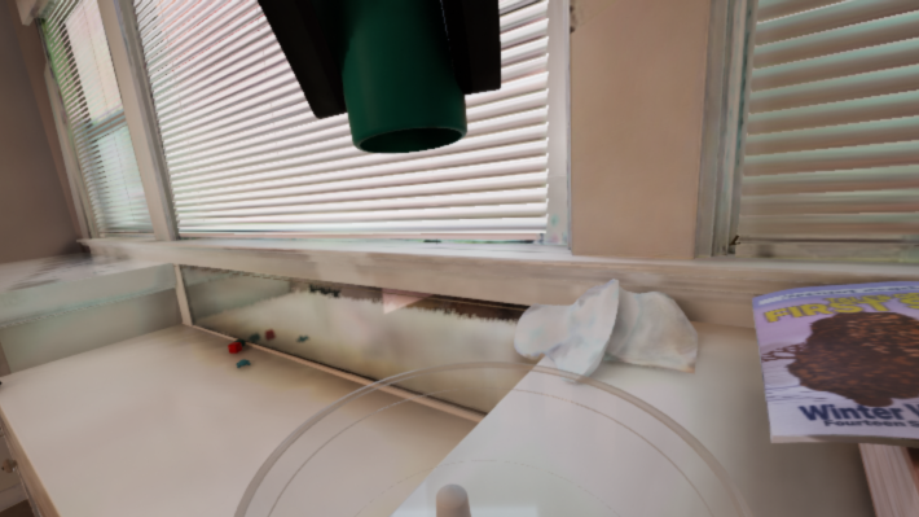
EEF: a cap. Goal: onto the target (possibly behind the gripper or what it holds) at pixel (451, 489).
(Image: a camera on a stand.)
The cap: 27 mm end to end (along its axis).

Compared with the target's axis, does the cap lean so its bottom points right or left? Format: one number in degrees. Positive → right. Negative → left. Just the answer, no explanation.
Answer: 2
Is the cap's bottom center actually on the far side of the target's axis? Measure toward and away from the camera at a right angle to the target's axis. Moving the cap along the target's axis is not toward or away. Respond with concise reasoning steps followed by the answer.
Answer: Bottom at [411, 142], target at [451, 489]
Gap along the axis ≈ 62.4 mm
Pushed straight on, it lands at [445, 474]
Its miss has a component of 14.8 px away from the camera
Scale that way ≈ 3.83 px/mm
Offset = 14.8 / 3.83 = 3.9 mm
So: Yes
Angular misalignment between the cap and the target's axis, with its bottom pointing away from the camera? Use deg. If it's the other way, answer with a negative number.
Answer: -7
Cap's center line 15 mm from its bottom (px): [399, 43]
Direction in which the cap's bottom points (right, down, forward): [0.12, 0.99, 0.11]
